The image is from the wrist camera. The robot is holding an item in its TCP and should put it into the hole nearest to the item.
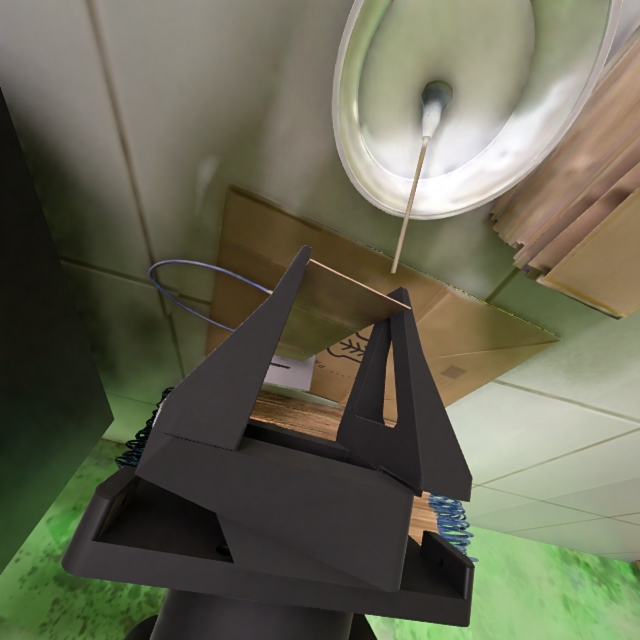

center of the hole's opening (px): [265, 362]
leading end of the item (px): [280, 356]
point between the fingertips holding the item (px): [352, 272]
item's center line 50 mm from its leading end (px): [293, 344]
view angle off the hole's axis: 8°
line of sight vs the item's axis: 15°
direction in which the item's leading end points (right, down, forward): [-0.34, 0.30, 0.89]
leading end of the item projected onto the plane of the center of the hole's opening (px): [279, 356]
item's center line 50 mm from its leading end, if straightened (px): [288, 347]
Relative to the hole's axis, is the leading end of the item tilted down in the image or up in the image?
down
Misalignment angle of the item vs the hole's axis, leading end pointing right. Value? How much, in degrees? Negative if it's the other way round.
-4
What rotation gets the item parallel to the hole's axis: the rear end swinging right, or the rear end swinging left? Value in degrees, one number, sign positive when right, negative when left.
-4
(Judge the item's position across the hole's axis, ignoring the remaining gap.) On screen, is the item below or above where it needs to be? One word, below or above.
above
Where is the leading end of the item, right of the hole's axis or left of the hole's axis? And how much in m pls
right, 0.0123 m
